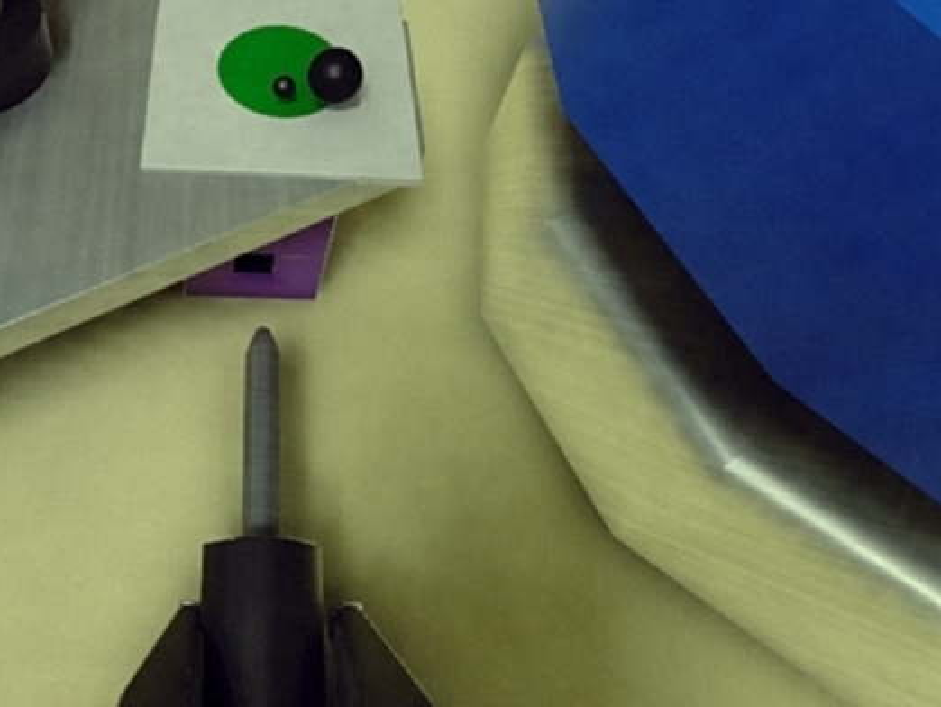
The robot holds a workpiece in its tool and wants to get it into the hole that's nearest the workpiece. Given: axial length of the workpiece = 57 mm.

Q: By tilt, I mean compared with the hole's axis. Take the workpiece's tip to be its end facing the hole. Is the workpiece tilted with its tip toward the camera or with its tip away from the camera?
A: It's tilted 2° with its tip toward the camera.

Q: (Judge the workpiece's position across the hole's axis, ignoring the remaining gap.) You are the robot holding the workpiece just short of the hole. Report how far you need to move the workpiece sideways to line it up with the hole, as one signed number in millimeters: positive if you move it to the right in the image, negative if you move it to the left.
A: -1.5 mm

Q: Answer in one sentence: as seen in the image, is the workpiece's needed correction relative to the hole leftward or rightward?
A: Its needed correction is leftward.

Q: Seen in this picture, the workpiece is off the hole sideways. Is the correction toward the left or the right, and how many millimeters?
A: Toward the left, 1.5 mm

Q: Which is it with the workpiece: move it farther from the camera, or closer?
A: Move it farther from the camera, 6.0 mm.

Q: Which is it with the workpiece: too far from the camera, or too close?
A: Too close to the camera, 6.0 mm.

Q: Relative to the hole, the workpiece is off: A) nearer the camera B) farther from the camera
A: A
